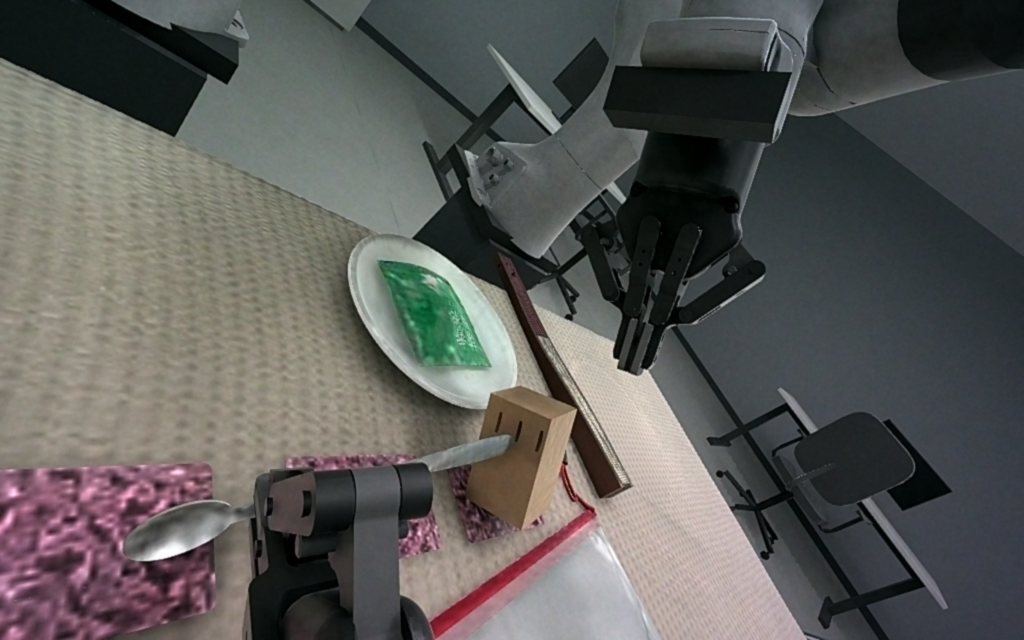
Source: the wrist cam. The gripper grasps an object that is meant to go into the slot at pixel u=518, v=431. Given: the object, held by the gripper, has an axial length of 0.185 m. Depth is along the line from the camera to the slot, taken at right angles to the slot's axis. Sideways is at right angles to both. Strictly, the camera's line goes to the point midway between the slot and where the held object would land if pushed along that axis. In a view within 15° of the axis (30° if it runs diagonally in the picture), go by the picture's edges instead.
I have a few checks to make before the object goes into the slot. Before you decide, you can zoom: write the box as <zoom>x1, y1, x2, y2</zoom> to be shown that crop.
<zoom>450, 390, 550, 490</zoom>
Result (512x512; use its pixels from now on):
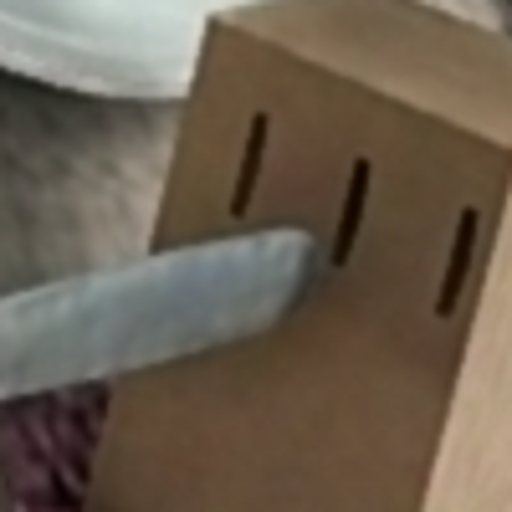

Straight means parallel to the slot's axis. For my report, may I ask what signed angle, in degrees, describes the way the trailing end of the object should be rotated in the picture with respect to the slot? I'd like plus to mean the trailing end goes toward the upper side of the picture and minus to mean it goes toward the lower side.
-6°

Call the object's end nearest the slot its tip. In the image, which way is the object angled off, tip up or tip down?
Tip down

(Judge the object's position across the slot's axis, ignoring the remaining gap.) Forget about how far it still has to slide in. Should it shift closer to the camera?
Yes

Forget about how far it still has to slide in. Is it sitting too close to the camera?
No

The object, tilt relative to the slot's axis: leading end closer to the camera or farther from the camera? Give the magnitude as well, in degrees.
8 degrees closer

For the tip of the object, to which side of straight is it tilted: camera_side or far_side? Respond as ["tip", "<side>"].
["tip", "camera_side"]
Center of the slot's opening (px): (352, 213)
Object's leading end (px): (318, 269)
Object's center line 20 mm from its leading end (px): (206, 297)
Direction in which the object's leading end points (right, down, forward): [0.64, 0.05, 0.77]
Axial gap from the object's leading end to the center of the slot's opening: 4.2 mm
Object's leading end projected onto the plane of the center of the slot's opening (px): (335, 261)
